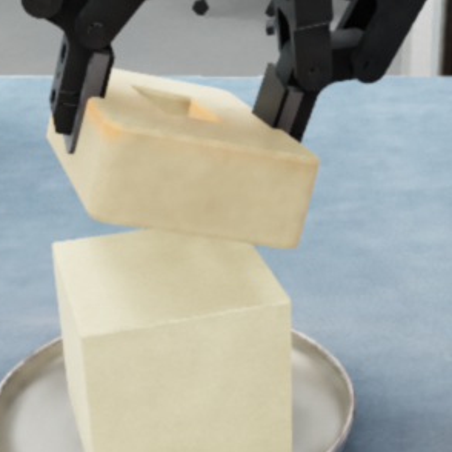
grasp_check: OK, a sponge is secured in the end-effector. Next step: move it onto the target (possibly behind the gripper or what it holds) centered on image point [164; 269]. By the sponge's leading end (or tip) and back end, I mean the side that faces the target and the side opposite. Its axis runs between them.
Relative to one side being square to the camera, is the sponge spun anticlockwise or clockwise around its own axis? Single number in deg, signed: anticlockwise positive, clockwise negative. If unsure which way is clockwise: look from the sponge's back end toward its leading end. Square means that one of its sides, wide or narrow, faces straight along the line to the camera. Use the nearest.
16.3
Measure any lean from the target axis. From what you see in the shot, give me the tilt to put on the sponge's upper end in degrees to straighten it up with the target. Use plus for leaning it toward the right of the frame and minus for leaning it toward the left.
-15.3°
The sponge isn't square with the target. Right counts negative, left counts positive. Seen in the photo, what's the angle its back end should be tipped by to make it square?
15.3°
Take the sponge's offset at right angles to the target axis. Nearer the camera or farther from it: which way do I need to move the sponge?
Nearer the camera.
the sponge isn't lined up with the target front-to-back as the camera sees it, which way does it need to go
forward, toward the camera
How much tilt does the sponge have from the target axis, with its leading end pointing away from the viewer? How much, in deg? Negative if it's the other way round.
-8.9
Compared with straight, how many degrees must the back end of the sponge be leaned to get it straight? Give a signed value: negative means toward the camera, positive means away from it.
-8.9°
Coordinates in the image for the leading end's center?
[161, 189]
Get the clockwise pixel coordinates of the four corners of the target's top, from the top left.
[49, 241], [234, 215], [293, 300], [79, 335]
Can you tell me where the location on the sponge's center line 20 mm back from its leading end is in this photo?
[173, 133]
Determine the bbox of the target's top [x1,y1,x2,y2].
[49, 215, 293, 335]
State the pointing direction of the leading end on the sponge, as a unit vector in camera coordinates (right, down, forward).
[-0.23, 0.93, 0.28]
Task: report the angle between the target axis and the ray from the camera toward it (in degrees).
62.5°
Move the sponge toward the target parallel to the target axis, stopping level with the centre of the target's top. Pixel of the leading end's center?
[165, 258]
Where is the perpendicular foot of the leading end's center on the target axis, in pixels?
[160, 199]
